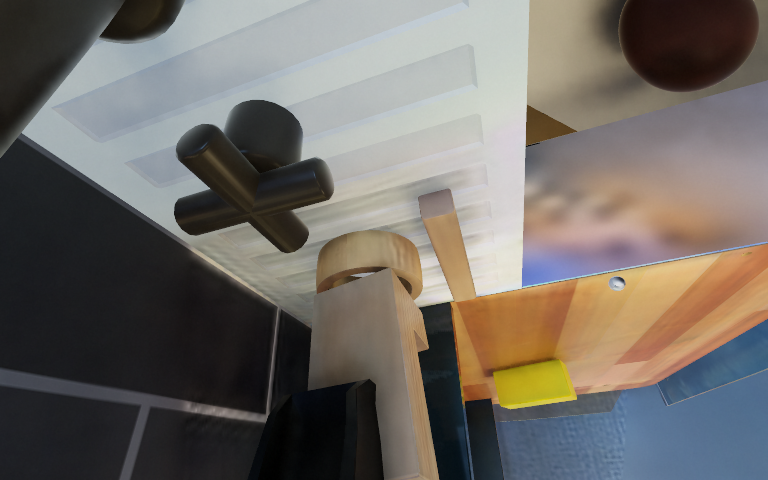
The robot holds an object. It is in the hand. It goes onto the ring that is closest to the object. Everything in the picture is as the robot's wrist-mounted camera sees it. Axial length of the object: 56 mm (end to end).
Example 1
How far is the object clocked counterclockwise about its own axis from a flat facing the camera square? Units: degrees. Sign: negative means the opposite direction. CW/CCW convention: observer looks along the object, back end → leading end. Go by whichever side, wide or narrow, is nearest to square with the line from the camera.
23
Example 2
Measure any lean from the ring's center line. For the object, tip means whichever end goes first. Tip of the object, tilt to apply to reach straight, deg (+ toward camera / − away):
12°
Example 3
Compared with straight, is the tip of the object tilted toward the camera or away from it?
The tip is tilted 12° away from the camera.
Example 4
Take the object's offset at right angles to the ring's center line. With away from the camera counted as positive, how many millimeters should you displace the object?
5.7 mm
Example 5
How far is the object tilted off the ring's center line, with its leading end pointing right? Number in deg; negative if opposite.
-1
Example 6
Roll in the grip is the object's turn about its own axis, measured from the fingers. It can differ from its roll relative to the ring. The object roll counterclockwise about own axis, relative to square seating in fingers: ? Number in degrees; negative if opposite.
0
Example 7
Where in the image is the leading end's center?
(370, 303)
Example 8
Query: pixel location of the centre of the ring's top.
(370, 292)
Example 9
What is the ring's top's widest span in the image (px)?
107
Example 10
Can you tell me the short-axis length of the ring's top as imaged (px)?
46
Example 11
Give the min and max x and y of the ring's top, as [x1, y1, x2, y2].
[316, 265, 423, 312]
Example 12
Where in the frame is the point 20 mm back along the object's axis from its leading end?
(374, 357)
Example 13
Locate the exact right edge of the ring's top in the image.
(423, 289)
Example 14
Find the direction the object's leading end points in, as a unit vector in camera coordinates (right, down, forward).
[-0.09, -0.69, 0.72]
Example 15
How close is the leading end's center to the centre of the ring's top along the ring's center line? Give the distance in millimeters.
7.2 mm
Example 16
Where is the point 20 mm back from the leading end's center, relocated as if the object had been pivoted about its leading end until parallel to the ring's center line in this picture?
(373, 362)
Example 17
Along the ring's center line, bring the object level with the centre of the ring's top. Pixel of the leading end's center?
(369, 285)
